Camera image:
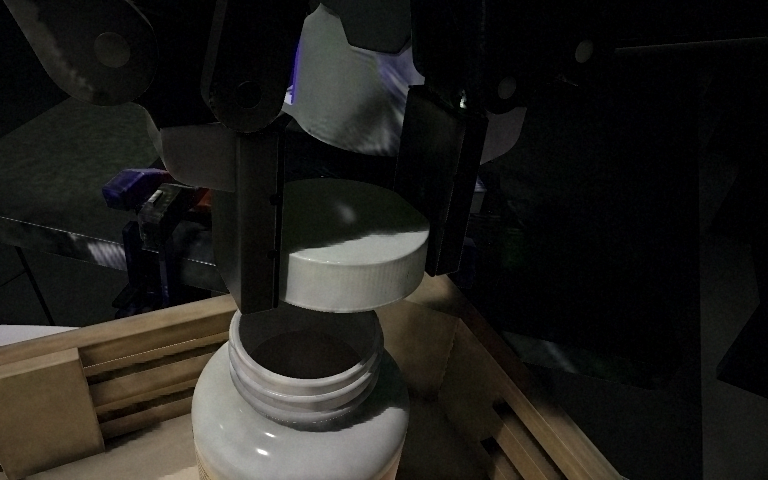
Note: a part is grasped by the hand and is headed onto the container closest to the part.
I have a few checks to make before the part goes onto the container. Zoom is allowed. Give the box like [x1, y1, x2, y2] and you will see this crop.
[190, 110, 490, 410]
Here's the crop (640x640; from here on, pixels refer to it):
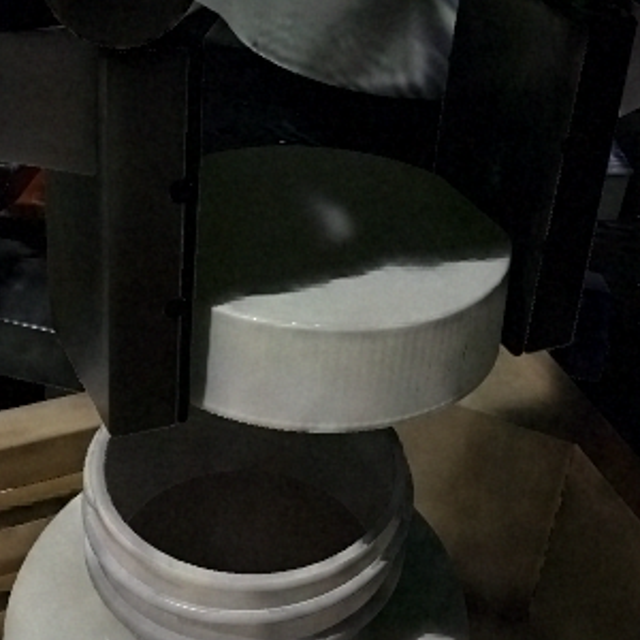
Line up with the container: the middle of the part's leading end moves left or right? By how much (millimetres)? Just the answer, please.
Left, 5.4 mm
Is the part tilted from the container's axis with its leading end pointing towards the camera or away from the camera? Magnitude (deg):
Towards, 7°
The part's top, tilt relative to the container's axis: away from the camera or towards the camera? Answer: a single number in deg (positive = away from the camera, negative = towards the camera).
7
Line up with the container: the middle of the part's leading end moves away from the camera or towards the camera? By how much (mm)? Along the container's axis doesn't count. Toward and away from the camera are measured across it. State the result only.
Towards, 3.5 mm
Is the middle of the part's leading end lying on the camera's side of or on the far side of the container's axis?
Far side
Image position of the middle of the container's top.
(250, 459)
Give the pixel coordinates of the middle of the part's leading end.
(310, 319)
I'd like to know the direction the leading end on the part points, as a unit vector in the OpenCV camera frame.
[-0.11, 0.87, 0.49]
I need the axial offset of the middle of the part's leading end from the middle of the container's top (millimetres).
17.6 mm
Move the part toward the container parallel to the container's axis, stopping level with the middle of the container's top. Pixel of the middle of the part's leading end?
(299, 439)
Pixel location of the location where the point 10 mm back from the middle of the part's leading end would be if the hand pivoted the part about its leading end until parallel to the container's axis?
(318, 241)
